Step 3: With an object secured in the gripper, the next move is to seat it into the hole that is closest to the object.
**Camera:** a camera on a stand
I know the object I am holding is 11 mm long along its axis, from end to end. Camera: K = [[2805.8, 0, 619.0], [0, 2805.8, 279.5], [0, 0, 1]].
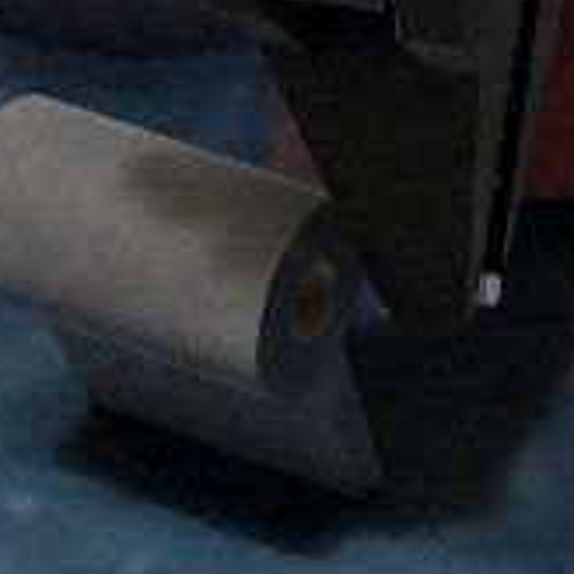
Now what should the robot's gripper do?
Swing the object's rear end 12 deg toward the bottom of the picture and 7 deg away from the viewer, pivoting on its leading end. Move the object 3.4 mm toward the bottom of the picture and 4.1 mm toward the viewer. Then slide it straight in.
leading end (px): (378, 279)
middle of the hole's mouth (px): (313, 300)
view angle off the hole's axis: 65 deg
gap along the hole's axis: 3.0 mm
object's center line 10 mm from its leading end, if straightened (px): (486, 316)
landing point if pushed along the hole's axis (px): (346, 268)
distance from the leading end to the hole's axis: 5.3 mm
